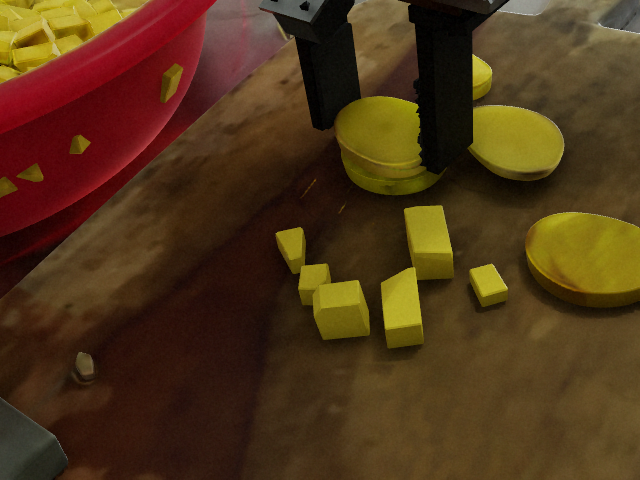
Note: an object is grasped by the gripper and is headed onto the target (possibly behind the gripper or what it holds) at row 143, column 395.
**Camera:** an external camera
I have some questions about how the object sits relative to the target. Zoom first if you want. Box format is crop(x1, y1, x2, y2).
crop(280, 50, 510, 280)
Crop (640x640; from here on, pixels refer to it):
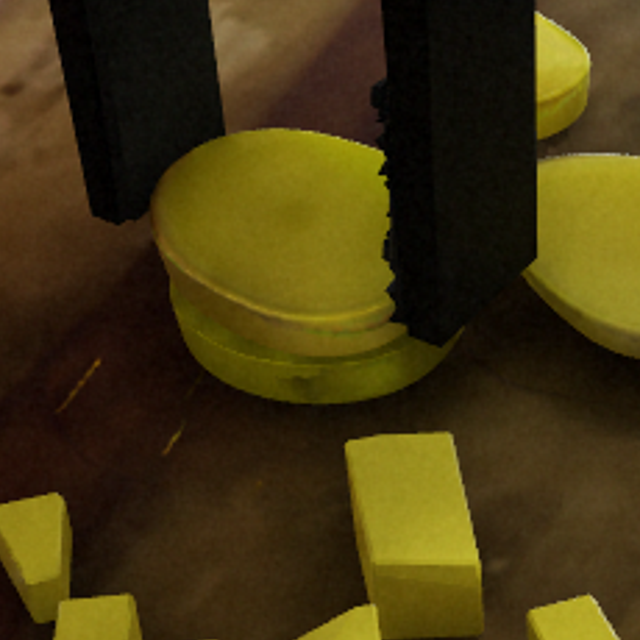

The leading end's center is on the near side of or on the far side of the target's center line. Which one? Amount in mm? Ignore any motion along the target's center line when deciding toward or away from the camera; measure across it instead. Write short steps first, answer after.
Leading end at (301, 262), target at (321, 260)
Gap along the axis ≈ 3.1 mm
Pushed straight on, it lands at (303, 276)
Its miss has a component of 13.6 px to the near side
Scale that way ≈ 3.45 px/mm
Offset = 13.6 / 3.45 = 3.9 mm
=> 3.9 mm to the near side

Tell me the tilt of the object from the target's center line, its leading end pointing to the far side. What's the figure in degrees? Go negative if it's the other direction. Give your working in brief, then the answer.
If it were straight, the object would be seen about 53° from end-on
It's seen about 50° from end-on
Its back end leans 53 - 50 = 3° to the near side, so its leading end points to the far side
=> 3

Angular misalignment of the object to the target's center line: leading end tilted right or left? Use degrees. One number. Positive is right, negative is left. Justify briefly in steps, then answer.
Leading end at (301, 262)
10 mm back along its center line: (293, 217)
If it were straight, that would be at (295, 215)
The difference has a component of 2.6 px left
At about 5.88 px/mm, that's 2.6 / 5.88 = 0.4 mm
Its back end leans asin(0.4 / 10) = 2° that way, so its leading end points right
=> 2
